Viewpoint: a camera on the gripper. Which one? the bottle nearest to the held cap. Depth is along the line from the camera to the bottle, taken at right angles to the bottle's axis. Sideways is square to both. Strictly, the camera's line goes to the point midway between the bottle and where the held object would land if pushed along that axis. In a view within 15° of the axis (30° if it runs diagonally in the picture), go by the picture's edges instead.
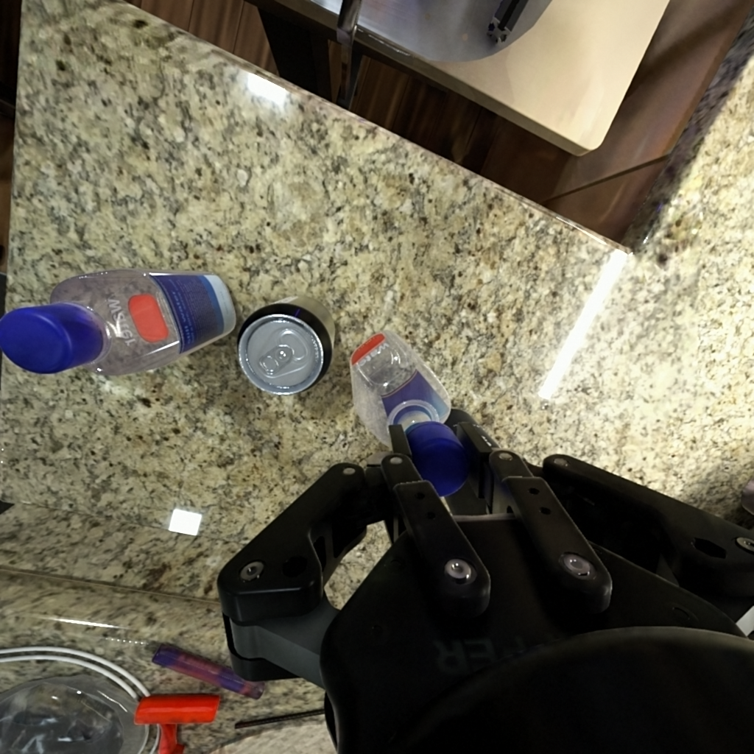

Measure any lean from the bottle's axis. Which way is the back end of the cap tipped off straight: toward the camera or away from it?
The back end is tipped toward the camera.
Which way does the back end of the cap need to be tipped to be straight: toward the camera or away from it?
The back end needs to be tipped away from the camera.
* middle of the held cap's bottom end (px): (428, 448)
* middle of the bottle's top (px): (420, 439)
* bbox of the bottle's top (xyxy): [398, 419, 442, 459]
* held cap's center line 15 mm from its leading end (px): (435, 461)
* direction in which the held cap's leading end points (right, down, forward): [-0.05, -0.22, 0.97]
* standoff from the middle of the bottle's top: 11.8 mm
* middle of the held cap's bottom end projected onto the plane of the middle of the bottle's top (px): (423, 437)
